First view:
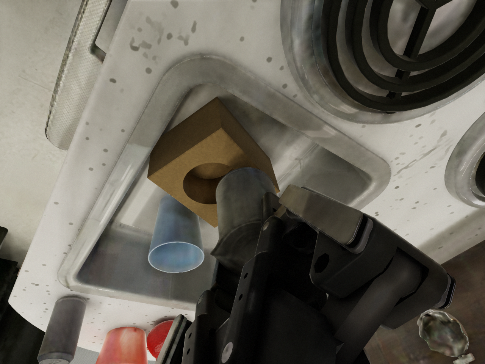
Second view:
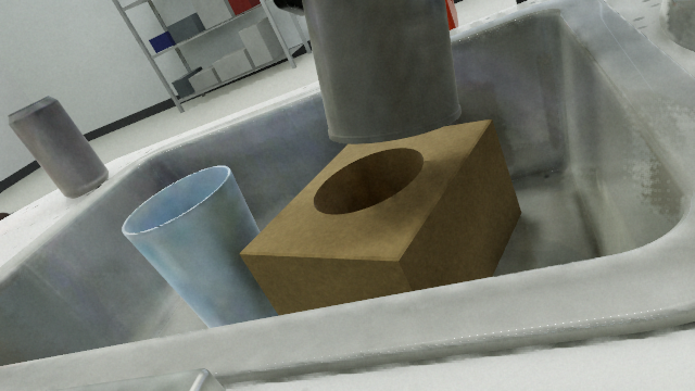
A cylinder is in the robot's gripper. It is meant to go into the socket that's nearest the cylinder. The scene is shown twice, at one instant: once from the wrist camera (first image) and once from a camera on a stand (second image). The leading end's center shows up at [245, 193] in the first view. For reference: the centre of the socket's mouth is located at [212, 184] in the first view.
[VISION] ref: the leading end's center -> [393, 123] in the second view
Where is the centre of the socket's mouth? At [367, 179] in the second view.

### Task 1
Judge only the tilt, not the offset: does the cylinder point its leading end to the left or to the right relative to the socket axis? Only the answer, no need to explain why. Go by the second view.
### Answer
left
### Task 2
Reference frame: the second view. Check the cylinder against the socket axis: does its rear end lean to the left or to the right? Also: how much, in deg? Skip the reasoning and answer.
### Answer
right, 13 degrees
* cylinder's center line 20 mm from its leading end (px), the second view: [383, 61]
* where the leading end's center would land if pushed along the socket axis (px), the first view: [241, 172]
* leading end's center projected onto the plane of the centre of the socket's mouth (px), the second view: [417, 181]
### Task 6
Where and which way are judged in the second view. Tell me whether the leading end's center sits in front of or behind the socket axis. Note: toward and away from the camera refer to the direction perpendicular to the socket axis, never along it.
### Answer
in front
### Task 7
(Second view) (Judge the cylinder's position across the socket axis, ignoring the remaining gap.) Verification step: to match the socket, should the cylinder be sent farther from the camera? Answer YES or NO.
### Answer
YES
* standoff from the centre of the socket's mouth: 23.0 mm
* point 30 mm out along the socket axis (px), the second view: [335, 110]
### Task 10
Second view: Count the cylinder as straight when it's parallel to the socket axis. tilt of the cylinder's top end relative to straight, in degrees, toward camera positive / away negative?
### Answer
-5°
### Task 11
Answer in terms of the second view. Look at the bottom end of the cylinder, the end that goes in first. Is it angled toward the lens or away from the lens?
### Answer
toward
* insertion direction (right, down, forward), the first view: [-0.13, -0.68, 0.72]
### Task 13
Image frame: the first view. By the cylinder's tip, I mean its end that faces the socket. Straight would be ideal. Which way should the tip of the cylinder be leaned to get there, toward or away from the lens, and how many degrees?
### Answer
Toward the lens, 14°
